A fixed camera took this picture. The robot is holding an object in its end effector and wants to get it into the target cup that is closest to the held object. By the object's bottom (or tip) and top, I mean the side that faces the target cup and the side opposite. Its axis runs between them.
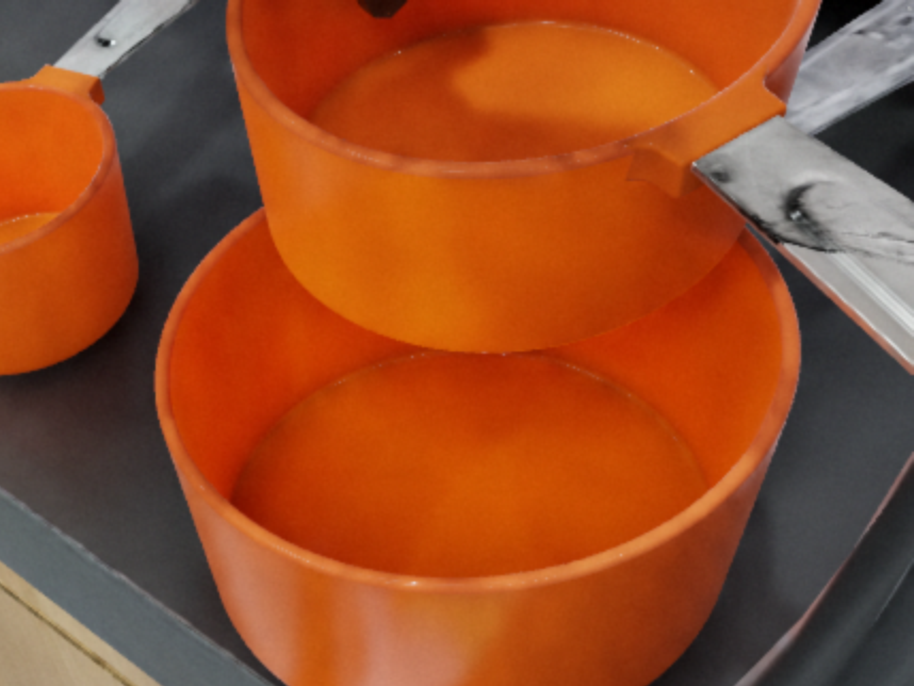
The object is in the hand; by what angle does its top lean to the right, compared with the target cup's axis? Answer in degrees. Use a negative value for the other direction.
0

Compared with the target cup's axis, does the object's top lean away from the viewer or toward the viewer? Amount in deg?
3° toward

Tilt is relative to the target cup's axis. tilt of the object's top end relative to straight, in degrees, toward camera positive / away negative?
+3°

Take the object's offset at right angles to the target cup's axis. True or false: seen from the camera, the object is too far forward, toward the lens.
False

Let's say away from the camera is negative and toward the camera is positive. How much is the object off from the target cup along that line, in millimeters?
-27.9 mm

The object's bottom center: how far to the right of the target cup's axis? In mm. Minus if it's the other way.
5.7

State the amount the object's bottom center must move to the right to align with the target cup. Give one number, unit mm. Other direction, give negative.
-5.7

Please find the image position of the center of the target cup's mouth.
[457, 336]

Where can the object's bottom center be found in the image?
[500, 177]

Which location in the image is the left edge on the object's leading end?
[268, 193]

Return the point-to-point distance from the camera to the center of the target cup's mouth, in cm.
19.9 cm

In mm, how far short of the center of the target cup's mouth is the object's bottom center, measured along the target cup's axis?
4.7 mm

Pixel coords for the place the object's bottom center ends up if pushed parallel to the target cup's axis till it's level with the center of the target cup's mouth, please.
[500, 203]

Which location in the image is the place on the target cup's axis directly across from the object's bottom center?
[457, 312]
